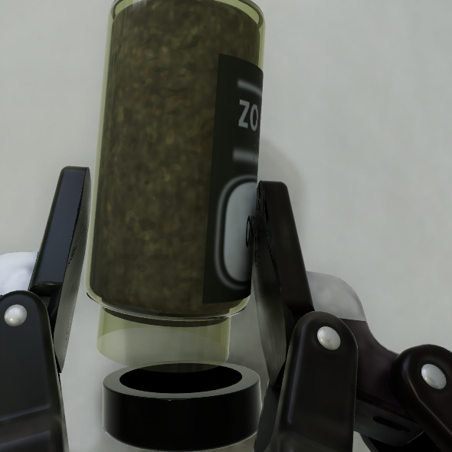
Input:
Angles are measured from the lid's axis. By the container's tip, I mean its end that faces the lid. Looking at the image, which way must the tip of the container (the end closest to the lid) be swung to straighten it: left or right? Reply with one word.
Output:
right
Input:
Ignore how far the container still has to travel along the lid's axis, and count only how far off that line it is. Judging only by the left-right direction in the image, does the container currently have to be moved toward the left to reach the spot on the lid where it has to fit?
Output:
No
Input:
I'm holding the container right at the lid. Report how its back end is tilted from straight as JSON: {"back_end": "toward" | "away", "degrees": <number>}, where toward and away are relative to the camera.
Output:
{"back_end": "toward", "degrees": 8}
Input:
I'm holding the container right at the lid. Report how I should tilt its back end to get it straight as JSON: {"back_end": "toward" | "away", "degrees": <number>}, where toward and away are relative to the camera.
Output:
{"back_end": "away", "degrees": 8}
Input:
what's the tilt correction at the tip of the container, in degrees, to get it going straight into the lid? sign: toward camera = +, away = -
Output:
+8°
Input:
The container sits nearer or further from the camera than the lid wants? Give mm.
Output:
Nearer, 14 mm.
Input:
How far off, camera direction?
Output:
14 mm too close to the camera.
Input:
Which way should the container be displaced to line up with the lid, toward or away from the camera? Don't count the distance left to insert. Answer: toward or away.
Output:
away
